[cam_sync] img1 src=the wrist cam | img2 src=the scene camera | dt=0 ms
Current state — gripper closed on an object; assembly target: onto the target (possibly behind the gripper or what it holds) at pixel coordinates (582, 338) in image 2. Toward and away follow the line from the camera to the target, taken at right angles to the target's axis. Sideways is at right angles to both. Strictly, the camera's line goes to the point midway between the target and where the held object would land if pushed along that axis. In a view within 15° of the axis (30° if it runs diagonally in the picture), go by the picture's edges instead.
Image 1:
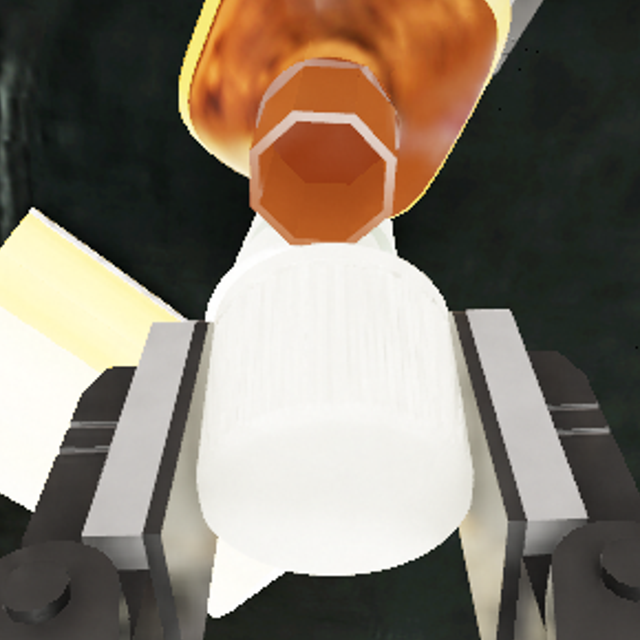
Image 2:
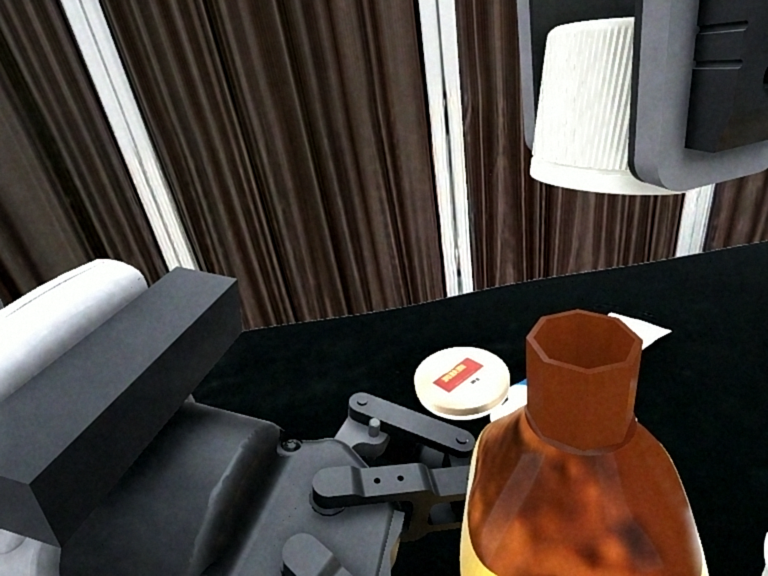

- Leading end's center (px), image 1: (332, 337)
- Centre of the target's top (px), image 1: (322, 183)
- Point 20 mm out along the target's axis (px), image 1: (314, 245)
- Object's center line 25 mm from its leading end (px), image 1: (335, 502)
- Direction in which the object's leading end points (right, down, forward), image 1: [-0.02, -0.70, 0.71]
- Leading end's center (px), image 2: (609, 178)
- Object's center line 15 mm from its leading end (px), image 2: (626, 92)
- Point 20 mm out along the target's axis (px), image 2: (587, 255)
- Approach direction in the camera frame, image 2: [0.15, 0.87, 0.48]
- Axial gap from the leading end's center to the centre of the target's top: 33.7 mm
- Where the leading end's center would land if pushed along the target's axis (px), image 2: (598, 325)
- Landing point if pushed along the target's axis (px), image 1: (342, 216)
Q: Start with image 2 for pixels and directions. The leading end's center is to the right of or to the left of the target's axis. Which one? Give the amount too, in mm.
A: Right, 3.0 mm
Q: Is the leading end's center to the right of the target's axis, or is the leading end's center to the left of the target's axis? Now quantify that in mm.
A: Right, 3.0 mm
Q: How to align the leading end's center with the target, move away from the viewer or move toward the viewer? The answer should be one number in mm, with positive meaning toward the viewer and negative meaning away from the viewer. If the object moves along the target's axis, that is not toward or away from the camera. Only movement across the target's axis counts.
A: 5.5
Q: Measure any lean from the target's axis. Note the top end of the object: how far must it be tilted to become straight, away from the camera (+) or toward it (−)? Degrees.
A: -8.1°
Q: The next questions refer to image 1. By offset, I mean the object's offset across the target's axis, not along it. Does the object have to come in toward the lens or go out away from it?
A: in
